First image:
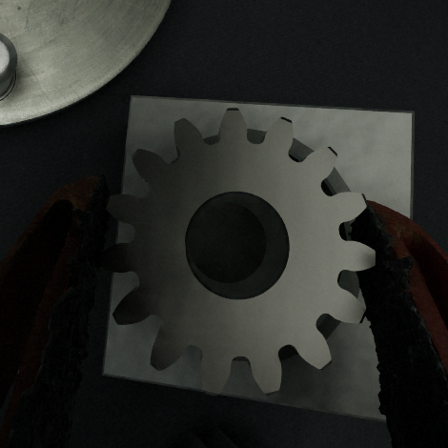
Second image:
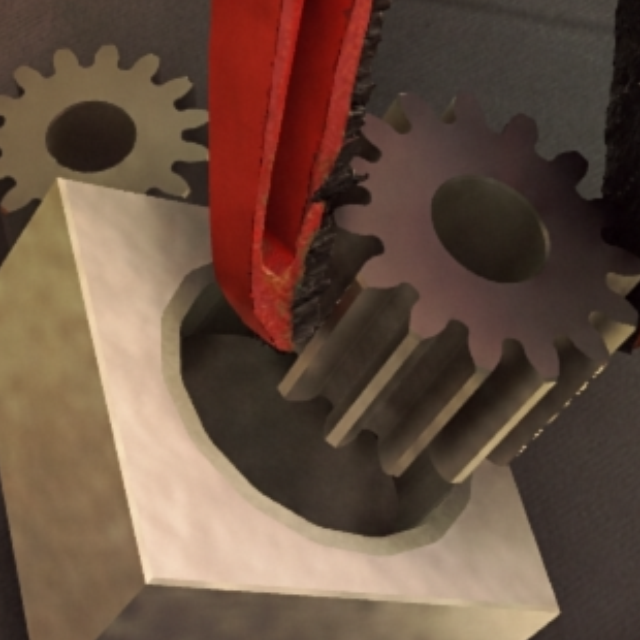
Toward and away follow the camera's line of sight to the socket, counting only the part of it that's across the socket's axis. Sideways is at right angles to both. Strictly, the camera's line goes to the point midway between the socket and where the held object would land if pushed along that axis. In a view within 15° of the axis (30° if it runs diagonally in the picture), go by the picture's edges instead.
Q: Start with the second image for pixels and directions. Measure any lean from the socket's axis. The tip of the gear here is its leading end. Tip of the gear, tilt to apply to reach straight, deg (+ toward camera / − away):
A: 10°

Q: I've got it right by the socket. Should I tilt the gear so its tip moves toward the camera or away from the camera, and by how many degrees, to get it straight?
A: Tip toward the camera, 10°

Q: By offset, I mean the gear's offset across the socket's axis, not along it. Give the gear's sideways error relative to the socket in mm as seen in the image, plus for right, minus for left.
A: +2.7 mm

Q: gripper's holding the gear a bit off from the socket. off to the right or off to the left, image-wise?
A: to the right

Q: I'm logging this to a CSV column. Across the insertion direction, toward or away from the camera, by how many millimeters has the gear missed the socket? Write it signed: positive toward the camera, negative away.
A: -1.8

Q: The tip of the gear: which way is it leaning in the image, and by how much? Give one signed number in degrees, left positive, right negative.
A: -3°

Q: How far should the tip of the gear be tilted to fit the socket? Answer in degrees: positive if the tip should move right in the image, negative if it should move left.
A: -3°

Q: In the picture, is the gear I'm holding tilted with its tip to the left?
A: No
